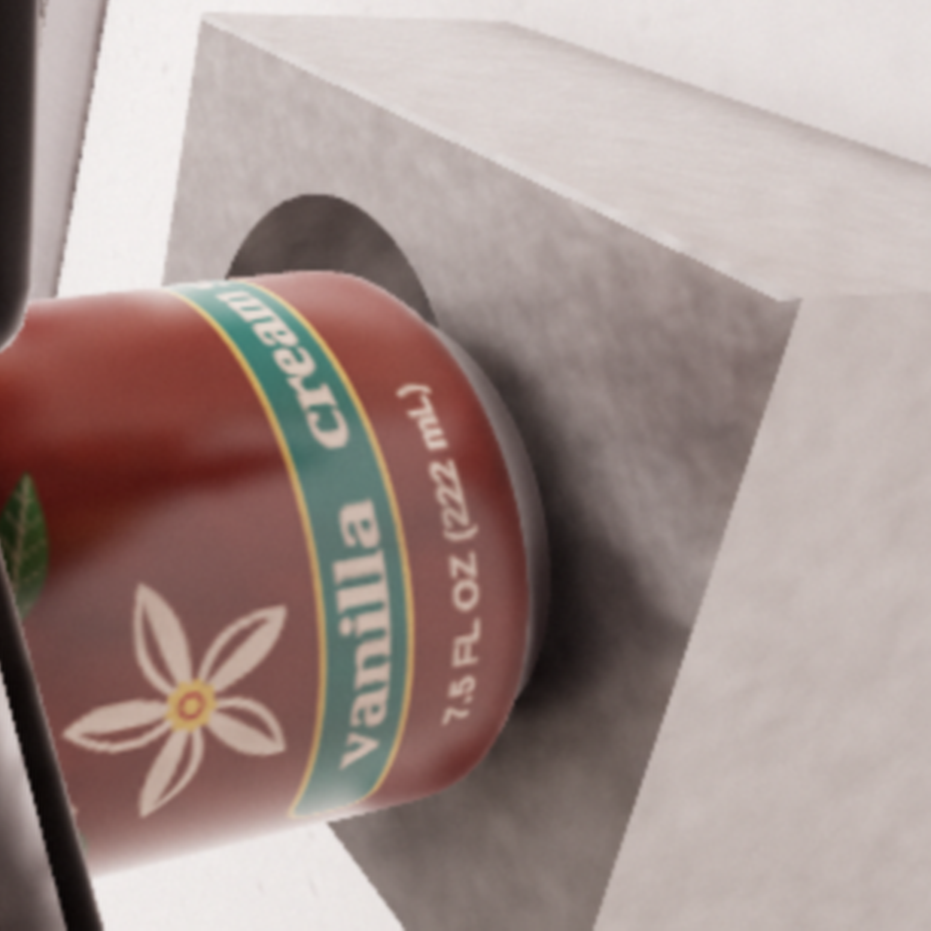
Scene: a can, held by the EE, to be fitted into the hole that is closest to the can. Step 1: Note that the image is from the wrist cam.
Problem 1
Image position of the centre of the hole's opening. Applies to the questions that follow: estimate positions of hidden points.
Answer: (313, 427)
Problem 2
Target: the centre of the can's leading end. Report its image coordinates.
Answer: (409, 518)
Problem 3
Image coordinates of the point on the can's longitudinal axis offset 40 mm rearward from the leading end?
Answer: (79, 575)
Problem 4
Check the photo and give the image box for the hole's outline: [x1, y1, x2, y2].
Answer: [206, 194, 459, 664]
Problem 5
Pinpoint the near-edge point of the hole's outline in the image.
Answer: (456, 407)
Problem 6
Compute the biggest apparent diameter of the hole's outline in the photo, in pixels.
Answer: 472 px
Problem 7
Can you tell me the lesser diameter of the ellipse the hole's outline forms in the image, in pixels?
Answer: 250 px
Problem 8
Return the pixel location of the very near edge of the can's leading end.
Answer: (551, 514)
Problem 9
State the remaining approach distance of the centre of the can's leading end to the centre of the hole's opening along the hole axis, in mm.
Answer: 2 mm
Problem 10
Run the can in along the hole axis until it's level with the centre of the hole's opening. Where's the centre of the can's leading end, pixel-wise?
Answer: (422, 516)
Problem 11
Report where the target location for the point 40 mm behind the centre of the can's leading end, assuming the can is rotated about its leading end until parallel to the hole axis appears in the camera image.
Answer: (76, 550)
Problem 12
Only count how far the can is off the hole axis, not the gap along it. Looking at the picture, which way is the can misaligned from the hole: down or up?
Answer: Down
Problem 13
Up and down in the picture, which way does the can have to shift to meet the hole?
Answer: Up
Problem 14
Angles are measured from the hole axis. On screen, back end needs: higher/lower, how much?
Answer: Higher, 4°
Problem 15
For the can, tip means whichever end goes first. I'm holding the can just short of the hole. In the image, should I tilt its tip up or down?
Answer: Down
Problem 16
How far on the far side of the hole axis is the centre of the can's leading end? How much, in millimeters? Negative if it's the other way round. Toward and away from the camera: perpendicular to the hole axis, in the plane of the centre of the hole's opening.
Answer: -21
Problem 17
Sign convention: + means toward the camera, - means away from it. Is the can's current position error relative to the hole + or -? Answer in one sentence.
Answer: The error is +.
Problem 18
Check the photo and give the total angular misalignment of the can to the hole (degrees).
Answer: 4°
